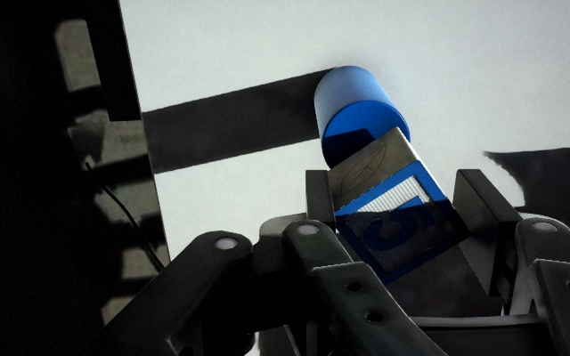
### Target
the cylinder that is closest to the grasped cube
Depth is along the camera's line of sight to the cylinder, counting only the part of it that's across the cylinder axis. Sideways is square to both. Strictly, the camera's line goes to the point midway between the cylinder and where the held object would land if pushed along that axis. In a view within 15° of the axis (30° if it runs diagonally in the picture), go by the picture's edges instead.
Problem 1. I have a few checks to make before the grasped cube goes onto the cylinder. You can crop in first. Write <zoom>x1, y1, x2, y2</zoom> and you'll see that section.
<zoom>250, 50, 500, 300</zoom>
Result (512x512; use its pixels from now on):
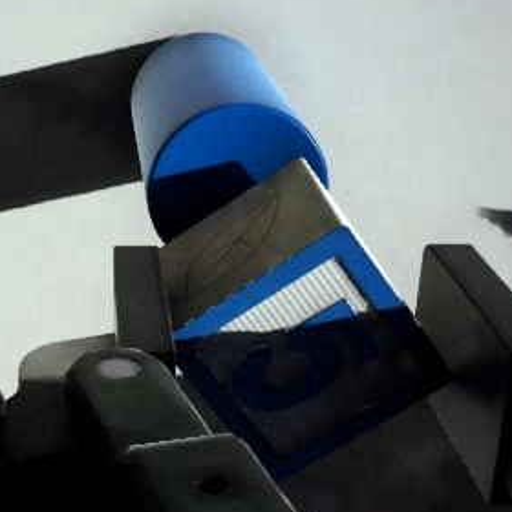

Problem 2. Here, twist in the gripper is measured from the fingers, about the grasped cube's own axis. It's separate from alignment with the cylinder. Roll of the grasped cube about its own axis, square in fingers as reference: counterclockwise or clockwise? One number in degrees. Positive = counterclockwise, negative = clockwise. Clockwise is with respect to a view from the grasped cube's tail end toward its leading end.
36

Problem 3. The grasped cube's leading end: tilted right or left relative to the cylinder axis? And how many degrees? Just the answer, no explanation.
1° left

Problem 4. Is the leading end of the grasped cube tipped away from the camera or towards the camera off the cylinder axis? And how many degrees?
1° towards

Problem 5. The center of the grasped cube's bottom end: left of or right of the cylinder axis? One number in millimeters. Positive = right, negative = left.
0.4

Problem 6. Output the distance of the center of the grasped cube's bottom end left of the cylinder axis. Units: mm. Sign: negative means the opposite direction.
-0.4

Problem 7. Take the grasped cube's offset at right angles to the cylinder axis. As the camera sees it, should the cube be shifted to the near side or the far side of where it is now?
the near side

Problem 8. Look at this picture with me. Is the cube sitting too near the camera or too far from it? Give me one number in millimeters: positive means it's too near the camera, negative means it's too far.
-13.3 mm
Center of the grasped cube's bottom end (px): (271, 275)
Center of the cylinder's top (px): (237, 193)
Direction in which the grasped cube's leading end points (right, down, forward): [0.00, -0.39, 0.92]
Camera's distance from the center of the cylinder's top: 18.4 cm

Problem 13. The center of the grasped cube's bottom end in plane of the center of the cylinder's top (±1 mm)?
No
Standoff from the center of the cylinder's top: 5.3 mm
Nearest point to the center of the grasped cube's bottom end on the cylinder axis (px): (241, 204)
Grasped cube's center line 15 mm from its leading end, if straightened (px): (286, 315)
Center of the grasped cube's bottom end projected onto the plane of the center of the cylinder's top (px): (266, 262)
